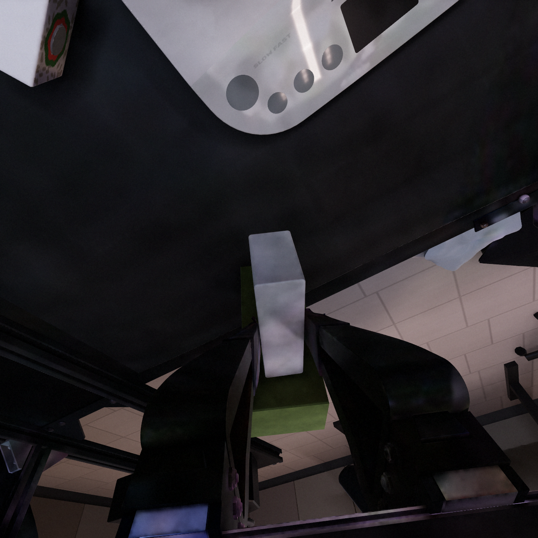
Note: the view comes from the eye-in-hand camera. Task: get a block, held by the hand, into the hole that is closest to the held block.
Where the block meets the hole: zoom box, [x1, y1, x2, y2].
[170, 200, 400, 430]
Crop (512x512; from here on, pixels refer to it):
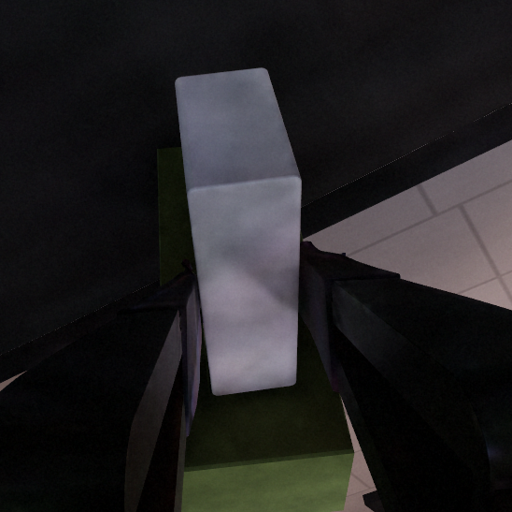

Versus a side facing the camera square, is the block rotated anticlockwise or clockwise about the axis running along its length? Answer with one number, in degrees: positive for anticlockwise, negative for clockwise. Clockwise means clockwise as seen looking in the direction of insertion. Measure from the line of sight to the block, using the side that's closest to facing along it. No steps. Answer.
5

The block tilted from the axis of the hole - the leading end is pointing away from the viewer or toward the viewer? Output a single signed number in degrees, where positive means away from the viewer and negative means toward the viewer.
-1

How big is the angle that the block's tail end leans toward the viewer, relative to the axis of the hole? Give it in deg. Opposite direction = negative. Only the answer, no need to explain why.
-1

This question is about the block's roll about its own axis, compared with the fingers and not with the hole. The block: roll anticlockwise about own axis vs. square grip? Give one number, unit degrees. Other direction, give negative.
2

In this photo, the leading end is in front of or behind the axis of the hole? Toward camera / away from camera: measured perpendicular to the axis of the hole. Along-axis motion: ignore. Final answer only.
In front

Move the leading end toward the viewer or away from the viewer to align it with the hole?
Away

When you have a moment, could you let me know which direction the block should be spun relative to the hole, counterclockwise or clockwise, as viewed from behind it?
Clockwise

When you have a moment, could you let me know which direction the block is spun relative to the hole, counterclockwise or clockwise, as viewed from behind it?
Counterclockwise

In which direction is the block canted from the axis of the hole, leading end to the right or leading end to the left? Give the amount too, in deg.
Right, 1°
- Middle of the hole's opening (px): (243, 323)
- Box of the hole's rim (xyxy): [198, 264, 295, 393]
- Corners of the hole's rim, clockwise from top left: (198, 272), (272, 264), (295, 384), (208, 393)
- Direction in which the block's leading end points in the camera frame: [0.06, 0.76, 0.64]
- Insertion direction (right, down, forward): [0.05, 0.75, 0.66]
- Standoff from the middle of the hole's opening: 1.0 mm
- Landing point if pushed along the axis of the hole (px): (244, 330)
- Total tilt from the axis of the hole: 1°
